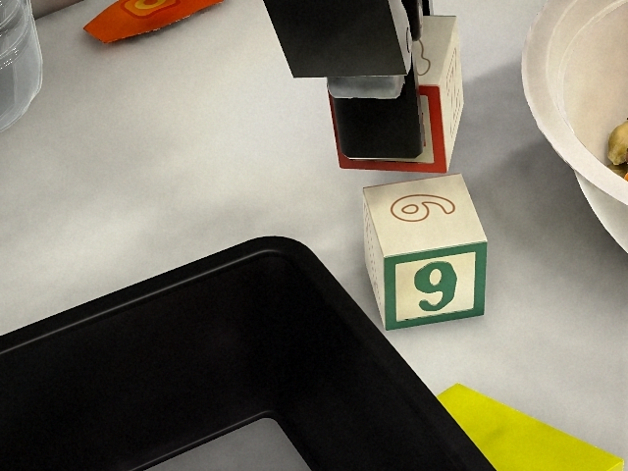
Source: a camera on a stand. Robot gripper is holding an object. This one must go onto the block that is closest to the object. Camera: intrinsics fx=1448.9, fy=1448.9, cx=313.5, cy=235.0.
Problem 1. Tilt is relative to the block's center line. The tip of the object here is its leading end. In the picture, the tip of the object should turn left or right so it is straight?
left
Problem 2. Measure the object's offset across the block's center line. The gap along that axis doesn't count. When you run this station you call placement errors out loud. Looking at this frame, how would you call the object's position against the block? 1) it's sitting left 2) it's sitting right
1
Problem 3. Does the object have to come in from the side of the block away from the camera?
Yes
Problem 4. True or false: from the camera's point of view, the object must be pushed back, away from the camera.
False
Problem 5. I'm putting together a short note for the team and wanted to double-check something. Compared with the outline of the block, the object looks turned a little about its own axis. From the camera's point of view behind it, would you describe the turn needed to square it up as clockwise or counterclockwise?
Counterclockwise
